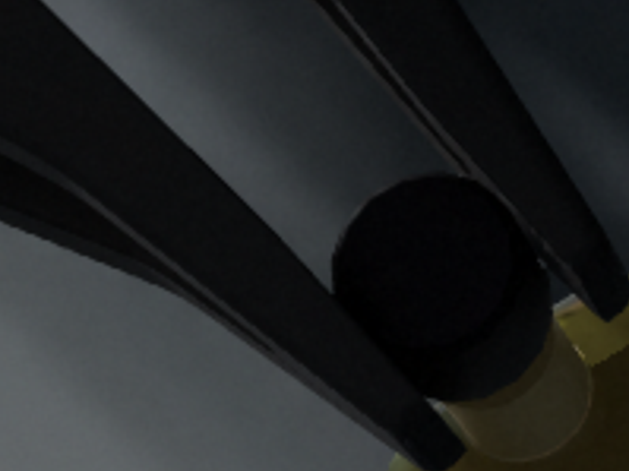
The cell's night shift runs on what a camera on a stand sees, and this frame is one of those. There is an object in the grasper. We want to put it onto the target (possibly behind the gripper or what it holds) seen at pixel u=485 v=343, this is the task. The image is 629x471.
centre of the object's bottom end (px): [459, 311]
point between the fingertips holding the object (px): [526, 371]
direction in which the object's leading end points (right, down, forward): [0.22, 0.24, 0.95]
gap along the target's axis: 7 mm
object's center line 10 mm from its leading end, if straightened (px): [422, 261]
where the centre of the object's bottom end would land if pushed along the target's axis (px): [483, 344]

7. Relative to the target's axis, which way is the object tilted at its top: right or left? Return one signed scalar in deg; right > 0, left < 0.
6

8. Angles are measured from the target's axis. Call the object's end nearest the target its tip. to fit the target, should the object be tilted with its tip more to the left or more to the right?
right

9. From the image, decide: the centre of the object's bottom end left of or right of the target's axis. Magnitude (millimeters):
0 mm

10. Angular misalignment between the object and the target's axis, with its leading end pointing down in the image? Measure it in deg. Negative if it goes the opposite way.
-8

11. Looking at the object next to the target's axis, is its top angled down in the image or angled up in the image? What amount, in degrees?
down, 8 degrees
